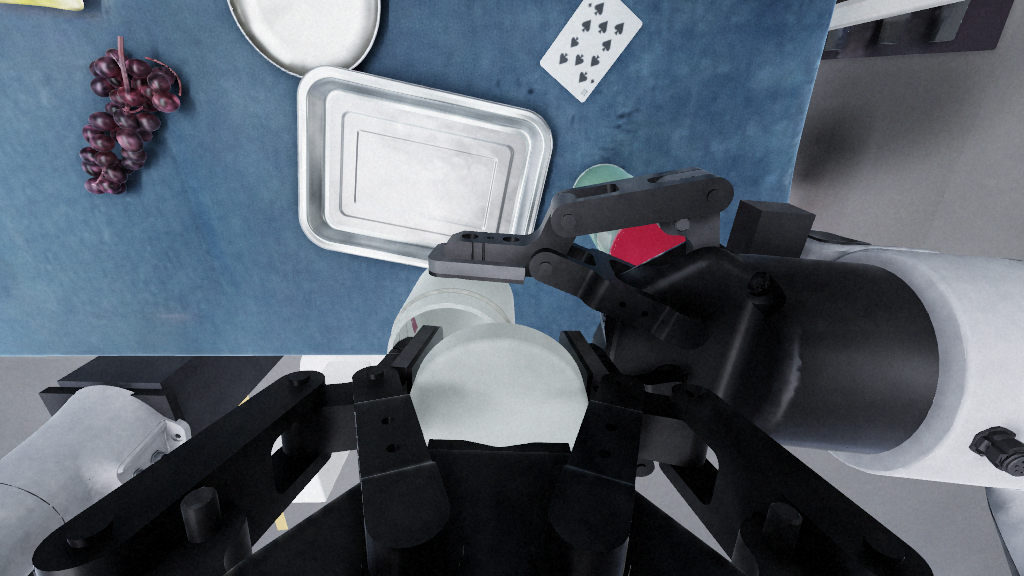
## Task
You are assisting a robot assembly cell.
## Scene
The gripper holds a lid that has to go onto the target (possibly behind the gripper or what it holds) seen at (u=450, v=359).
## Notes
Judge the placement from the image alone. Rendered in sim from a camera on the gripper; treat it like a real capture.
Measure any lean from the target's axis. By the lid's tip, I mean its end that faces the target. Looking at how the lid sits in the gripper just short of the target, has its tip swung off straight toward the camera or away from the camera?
Its tip has swung 2° away from the camera.

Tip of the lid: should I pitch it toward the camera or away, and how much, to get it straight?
Toward, 2°

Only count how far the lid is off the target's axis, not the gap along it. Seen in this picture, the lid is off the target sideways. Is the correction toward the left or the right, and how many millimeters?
Toward the left, 18 mm
